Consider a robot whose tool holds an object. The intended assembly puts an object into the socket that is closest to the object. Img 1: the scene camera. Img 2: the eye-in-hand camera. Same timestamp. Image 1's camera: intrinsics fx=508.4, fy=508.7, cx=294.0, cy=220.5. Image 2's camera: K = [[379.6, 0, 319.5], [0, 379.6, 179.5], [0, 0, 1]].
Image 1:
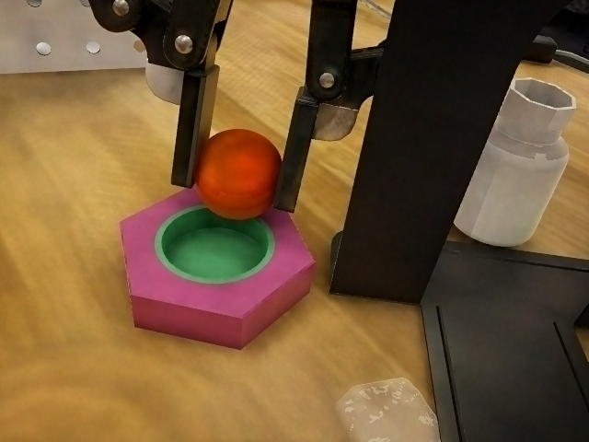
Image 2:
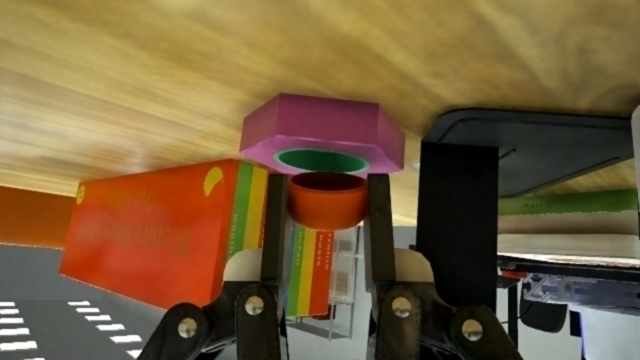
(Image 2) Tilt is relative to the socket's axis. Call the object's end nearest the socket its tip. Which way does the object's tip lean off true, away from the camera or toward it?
Toward
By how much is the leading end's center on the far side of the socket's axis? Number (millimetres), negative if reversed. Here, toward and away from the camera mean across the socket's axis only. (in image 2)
-19.5
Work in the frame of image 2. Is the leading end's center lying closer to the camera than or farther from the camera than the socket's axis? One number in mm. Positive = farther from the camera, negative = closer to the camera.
-19.5
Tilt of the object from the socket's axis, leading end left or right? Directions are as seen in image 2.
Left
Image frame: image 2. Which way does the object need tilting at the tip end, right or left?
Right
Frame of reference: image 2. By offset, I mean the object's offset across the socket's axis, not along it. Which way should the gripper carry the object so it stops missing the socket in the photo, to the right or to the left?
It should carry it to the left.
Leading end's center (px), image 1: (239, 182)
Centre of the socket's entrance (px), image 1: (215, 240)
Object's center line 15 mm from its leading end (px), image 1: (238, 159)
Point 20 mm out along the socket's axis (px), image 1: (216, 192)
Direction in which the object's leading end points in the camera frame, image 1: [-0.09, 0.41, 0.91]
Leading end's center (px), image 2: (327, 180)
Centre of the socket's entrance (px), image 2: (321, 162)
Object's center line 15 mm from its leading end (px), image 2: (326, 220)
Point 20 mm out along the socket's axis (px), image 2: (316, 211)
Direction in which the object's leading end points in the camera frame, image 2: [0.03, -0.97, -0.25]
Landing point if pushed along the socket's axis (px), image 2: (330, 150)
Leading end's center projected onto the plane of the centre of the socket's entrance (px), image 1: (237, 207)
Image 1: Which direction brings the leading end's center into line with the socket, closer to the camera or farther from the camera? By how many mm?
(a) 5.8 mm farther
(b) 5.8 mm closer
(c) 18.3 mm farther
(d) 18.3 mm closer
d
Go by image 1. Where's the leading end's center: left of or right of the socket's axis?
Right
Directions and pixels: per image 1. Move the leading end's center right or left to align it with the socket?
Left
